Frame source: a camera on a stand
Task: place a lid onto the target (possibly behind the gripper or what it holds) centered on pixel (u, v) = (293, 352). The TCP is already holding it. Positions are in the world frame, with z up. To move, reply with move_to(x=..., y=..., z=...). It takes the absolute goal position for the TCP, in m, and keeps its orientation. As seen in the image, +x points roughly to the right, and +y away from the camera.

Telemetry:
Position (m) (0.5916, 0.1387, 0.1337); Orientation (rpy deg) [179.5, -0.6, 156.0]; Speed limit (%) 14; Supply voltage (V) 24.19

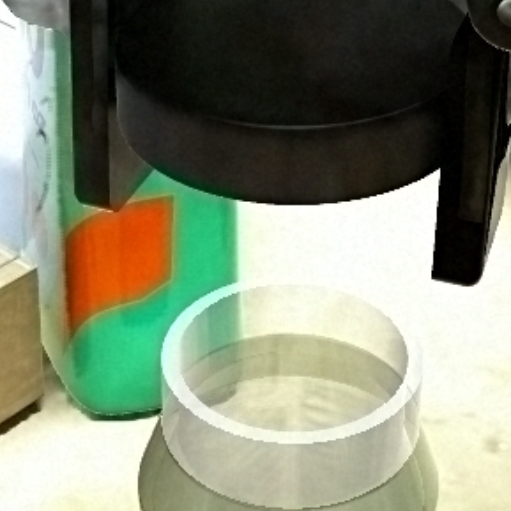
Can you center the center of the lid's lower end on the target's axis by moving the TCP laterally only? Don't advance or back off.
move_to(x=0.5925, y=0.1413, z=0.1337)

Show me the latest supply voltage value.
24.19 V
